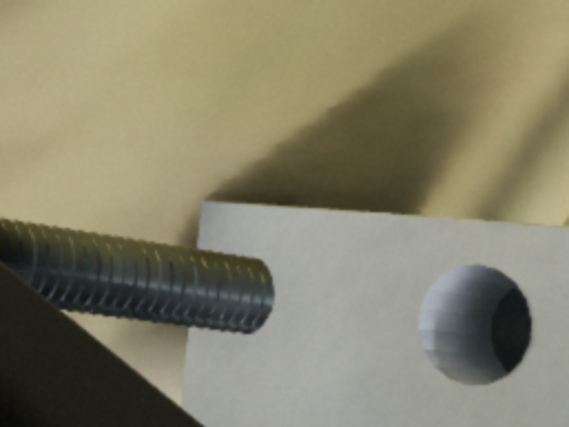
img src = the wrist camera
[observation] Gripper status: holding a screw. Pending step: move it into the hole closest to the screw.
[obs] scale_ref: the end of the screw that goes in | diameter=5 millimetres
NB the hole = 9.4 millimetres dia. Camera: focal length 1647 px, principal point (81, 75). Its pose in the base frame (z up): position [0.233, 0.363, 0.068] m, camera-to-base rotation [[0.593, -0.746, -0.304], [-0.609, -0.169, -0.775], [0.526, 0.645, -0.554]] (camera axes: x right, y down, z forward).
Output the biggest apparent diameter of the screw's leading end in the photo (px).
77
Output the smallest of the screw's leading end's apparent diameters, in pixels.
48
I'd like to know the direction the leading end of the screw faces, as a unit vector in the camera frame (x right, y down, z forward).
[0.83, 0.18, 0.53]
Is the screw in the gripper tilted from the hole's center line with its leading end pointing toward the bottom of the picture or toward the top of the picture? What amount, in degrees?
1° down
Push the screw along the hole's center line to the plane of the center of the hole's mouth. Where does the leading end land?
(449, 320)
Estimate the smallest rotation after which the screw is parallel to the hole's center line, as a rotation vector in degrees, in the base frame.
[15, 0, -11]
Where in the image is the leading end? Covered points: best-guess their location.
(254, 296)
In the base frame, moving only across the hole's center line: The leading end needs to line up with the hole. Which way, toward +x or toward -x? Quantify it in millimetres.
1.2 mm +x
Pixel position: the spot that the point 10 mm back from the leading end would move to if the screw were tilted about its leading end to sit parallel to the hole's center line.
(166, 285)
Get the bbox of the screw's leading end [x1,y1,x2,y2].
[230, 258, 280, 334]
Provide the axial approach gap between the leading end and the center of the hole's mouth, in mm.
28.8
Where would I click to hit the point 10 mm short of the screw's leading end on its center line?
(128, 278)
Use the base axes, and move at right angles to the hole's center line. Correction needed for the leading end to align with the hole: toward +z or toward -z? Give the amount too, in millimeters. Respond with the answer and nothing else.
1.7 mm +z
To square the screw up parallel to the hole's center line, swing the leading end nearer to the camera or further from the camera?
Further
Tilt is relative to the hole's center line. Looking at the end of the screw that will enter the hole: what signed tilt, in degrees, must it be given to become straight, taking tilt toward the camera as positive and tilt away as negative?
-19°
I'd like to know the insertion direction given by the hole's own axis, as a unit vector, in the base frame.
[0.00, -1.00, 0.00]
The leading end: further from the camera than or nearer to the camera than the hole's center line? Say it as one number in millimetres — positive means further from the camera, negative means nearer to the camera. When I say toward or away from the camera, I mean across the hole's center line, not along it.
2.1
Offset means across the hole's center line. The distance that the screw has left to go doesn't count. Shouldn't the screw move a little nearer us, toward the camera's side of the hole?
Yes
